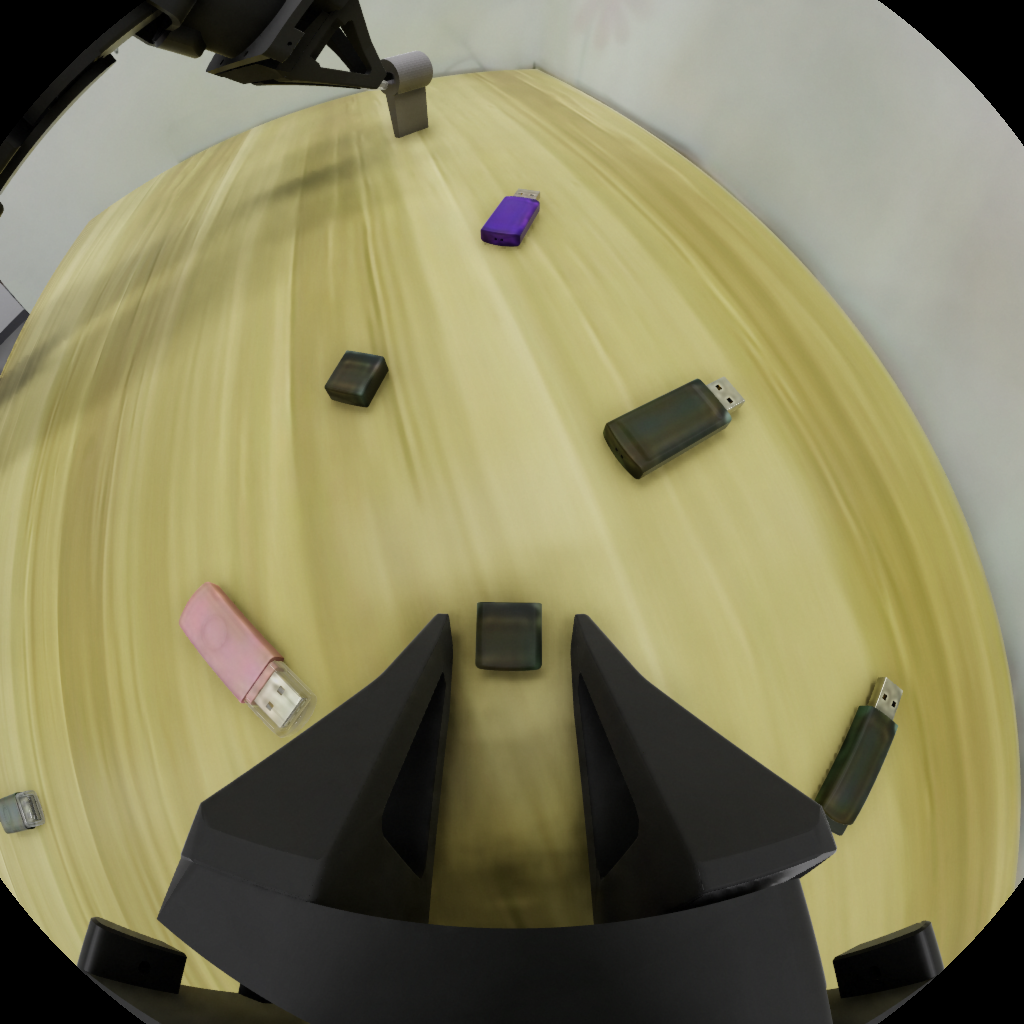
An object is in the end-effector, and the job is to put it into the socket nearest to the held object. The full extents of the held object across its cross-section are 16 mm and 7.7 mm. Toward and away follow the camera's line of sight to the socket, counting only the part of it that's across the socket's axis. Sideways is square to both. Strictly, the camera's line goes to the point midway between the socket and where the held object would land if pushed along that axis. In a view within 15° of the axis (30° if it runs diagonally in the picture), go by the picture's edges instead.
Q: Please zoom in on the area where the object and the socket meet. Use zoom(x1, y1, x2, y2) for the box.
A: zoom(330, 30, 430, 130)
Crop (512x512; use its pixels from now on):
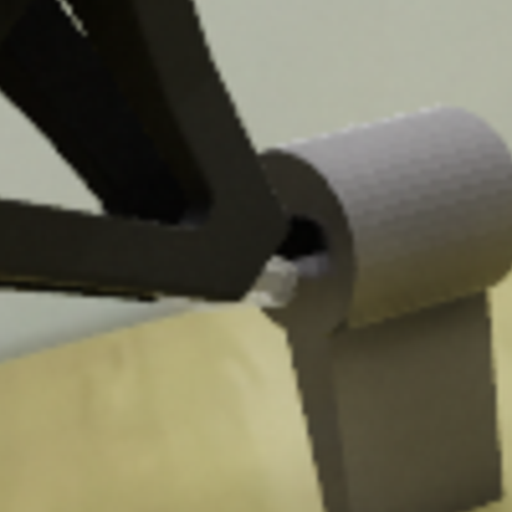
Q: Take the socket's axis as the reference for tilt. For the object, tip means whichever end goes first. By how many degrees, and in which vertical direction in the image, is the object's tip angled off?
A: 14° down
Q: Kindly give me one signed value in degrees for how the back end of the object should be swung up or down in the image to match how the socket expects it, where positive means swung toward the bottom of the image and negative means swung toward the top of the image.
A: +14°
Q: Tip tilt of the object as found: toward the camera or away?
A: As found, the tip is tilted 8° away from the camera.
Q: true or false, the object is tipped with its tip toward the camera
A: false
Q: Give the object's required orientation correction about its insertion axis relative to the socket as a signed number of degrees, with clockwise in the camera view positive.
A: -14°
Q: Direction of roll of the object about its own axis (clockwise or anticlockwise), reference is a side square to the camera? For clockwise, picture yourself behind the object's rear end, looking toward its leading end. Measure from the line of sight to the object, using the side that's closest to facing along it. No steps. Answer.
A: clockwise
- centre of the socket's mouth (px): (290, 244)
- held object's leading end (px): (266, 273)
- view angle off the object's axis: 53°
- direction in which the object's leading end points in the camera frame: [0.61, -0.61, 0.51]
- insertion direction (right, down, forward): [0.70, -0.67, 0.25]
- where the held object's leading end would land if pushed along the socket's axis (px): (290, 266)
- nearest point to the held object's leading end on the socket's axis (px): (266, 252)
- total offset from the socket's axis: 3.7 mm
